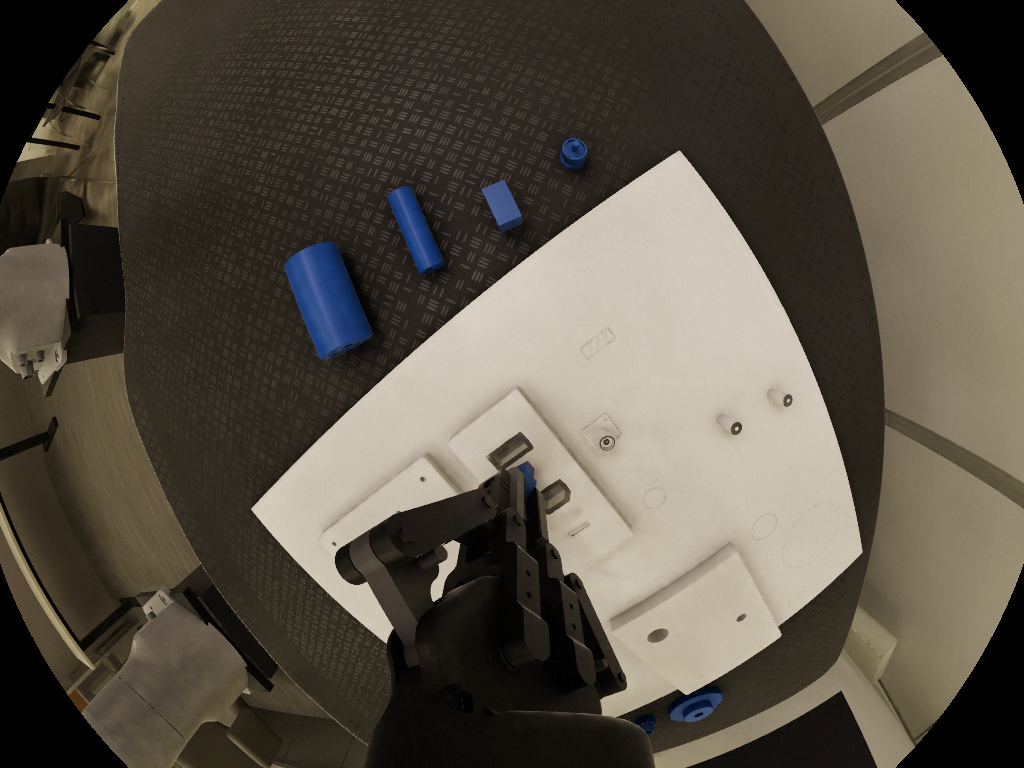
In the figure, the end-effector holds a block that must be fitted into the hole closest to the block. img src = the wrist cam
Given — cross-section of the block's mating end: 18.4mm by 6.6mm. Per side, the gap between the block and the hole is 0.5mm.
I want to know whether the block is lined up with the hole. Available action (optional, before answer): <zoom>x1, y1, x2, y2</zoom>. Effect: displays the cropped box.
<zoom>450, 410, 560, 520</zoom>
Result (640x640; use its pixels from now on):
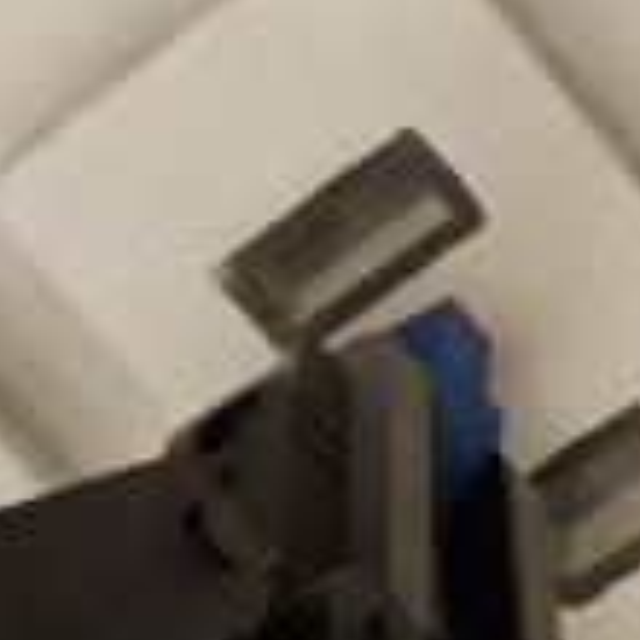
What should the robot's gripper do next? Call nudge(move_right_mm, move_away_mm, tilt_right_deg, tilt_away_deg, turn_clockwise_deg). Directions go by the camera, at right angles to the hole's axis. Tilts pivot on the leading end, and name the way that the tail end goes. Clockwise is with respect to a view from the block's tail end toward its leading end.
nudge(-5.2, -9.2, 4, -17, -1)
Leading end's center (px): (394, 359)
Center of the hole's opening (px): (349, 246)
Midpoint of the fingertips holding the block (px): (369, 509)
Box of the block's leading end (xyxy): [297, 295, 494, 419]
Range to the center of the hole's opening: 20.4 cm
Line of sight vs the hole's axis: 22°
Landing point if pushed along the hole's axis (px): (395, 340)
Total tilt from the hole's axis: 18°
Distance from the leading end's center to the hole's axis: 10.6 mm
